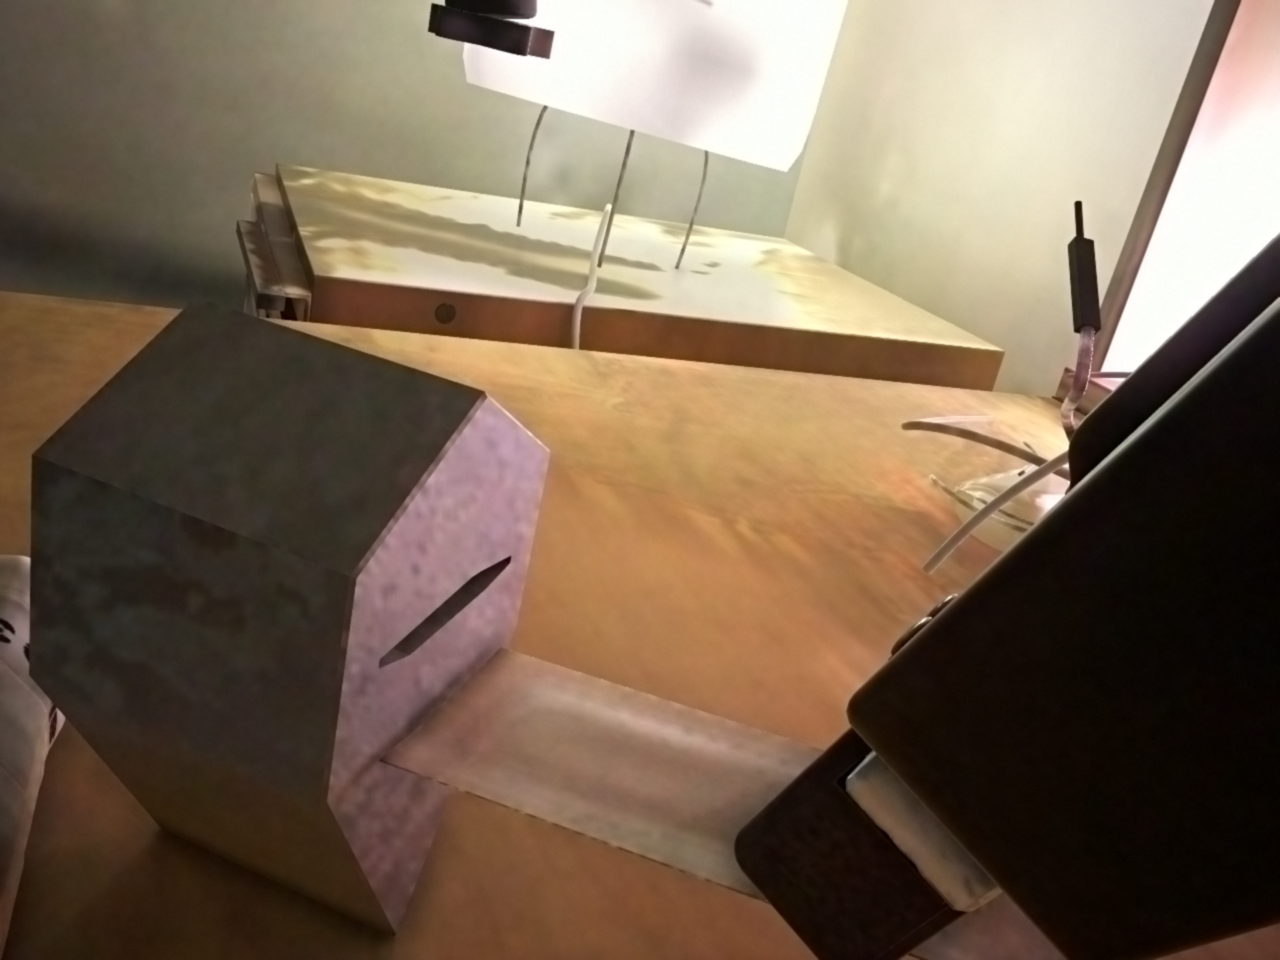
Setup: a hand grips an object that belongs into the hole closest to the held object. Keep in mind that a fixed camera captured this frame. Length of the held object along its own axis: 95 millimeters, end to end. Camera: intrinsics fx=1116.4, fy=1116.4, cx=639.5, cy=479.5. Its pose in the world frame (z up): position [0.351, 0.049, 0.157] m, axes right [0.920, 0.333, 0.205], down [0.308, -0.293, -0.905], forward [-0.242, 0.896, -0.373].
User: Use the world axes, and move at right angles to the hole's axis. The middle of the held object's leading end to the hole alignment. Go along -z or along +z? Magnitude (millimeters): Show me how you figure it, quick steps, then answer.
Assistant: Move toward the bottom of the picture ≈ -13.1 mm, along [0.00, -0.57, -0.82]
Move to the far side ≈ -9.8 mm, along [0.00, 0.82, -0.57]
z: -13.1 × -0.82 + -9.8 × -0.57 = 16.3 mm
Answer: +z, 16.3 mm

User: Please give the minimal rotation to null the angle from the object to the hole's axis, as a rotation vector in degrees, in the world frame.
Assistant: [0, 5, 2]

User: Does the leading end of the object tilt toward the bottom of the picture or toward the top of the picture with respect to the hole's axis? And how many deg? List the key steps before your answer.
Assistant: Leading end at (445, 700)
30 mm back along its center line: (626, 762)
If it were straight, that would be at (626, 773)
The difference has a component of 11.3 px toward the top of the picture
At about 7.09 px/mm, that's 11.3 / 7.09 = 1.6 mm
Its back end leans asin(1.6 / 30) = 3° that way, so its leading end points toward the bottom of the picture
Answer: Down, 3°

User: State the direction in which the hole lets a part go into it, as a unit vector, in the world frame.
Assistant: [-1.00, 0.00, 0.00]

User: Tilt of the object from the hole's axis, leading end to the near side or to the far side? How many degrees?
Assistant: Far side, 4°

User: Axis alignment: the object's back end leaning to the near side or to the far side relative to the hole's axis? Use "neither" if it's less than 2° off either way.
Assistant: Near side

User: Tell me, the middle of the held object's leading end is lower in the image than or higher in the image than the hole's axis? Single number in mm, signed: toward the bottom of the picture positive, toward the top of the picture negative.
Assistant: 13.1

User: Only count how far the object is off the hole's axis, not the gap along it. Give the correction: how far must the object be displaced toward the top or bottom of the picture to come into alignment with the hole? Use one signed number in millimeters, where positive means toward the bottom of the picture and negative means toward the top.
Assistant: -13.1 mm

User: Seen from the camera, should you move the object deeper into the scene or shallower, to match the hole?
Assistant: Shallower

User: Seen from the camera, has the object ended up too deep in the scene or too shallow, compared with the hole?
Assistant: Too deep
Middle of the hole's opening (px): (452, 606)
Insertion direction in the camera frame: [-0.92, -0.31, 0.24]
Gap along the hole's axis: 1.2 mm
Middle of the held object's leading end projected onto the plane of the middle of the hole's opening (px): (438, 697)
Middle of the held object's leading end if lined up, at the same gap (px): (459, 609)
